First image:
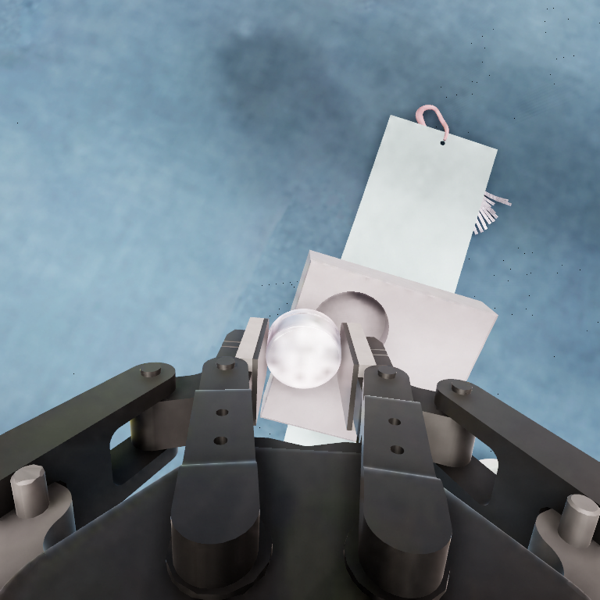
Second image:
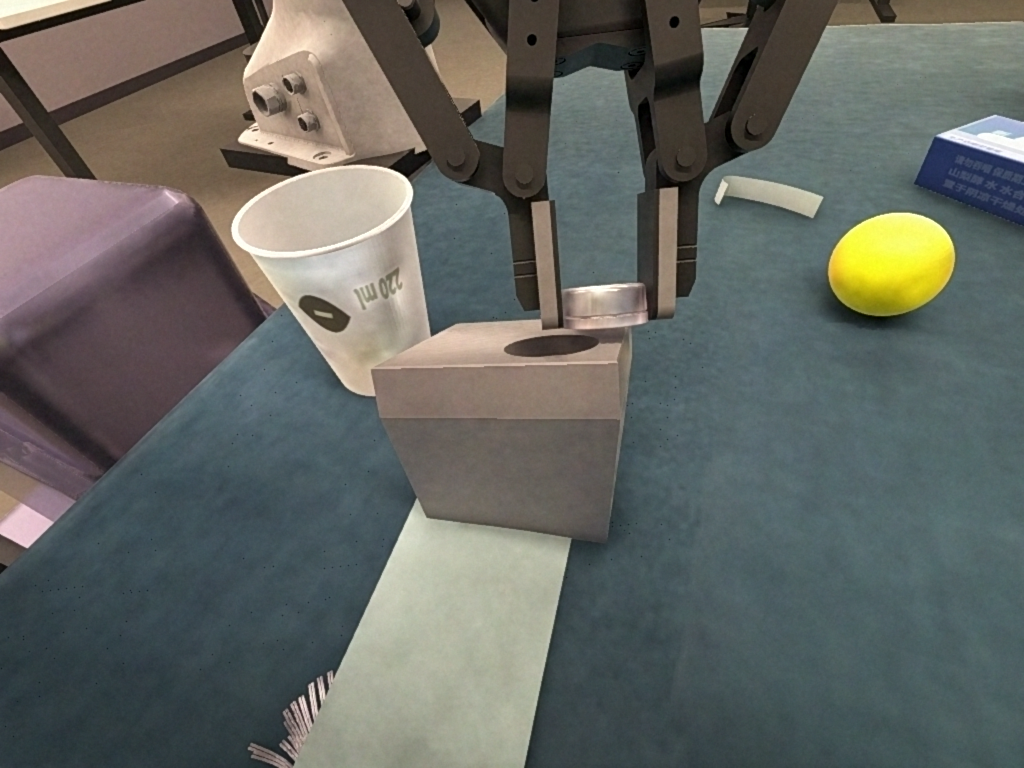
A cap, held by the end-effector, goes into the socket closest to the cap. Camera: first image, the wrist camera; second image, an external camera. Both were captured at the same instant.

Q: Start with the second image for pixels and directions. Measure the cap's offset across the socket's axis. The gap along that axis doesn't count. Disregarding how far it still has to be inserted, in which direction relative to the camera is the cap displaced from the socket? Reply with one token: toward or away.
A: away
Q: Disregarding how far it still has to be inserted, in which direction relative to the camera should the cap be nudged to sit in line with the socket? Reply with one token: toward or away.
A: toward
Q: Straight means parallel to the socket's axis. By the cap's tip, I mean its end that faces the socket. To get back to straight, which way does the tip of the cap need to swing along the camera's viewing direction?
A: Away from the camera
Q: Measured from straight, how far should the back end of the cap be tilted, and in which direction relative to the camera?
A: 5.7°, toward the camera
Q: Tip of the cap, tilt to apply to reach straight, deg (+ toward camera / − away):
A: -5.7°
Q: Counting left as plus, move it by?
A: 17 mm
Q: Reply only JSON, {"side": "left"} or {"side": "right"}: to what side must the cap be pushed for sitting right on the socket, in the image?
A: {"side": "left"}
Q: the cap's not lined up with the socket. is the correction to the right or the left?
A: to the left
